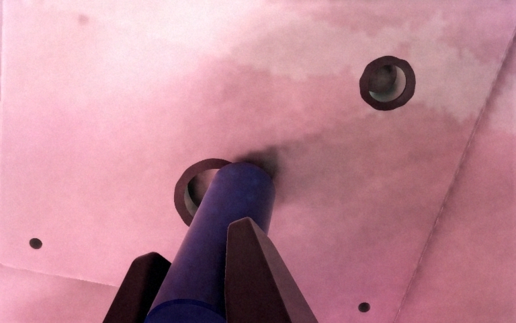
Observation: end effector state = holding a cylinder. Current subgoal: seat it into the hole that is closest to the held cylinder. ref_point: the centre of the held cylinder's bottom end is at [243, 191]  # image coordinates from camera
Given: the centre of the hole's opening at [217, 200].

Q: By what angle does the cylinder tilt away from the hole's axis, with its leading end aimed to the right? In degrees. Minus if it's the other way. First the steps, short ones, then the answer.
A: Leading end at [243, 191]
30 mm back along its center line: [217, 265]
If it were straight, that would be at [237, 261]
The difference has a component of 19.4 px to the left
At about 5.33 px/mm, that's 19.4 / 5.33 = 3.6 mm
Its tail end leans asin(3.6 / 30) = 7° that way, so its leading end points to the right
Final answer: 7
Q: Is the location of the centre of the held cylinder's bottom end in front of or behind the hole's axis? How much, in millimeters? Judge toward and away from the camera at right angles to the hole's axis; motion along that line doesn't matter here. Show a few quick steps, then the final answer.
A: Leading end at [243, 191], hole at [217, 200]
Gap along the axis ≈ 3.1 mm
Pushed straight in, it lands at [243, 185]
Its miss has a component of 17.6 px toward the viewer
Scale that way ≈ 3.59 px/mm
Offset = 17.6 / 3.59 = 4.9 mm
Final answer: 4.9 mm in front
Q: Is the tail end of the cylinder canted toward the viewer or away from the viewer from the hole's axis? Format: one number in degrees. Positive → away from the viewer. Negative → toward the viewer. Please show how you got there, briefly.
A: If it were straight, the cylinder would be seen about 26° from end-on
It's seen about 29° from end-on
Its tail end leans 29 - 26 = 3° away from the viewer, so its leading end points toward the viewer
Final answer: 3
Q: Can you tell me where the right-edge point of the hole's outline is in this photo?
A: [251, 204]
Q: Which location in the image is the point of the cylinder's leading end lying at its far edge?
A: [239, 219]
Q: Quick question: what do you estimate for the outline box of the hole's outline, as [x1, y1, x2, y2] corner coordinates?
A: [183, 169, 251, 229]
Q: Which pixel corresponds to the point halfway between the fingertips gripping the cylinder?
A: [200, 250]
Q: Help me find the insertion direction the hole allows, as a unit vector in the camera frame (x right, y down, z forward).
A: [0.01, -0.38, 0.92]
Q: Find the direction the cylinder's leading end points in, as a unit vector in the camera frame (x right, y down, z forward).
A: [0.14, -0.41, 0.90]
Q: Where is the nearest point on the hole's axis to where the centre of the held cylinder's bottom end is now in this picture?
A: [216, 205]
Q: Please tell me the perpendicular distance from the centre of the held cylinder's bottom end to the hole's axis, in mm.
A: 7.7
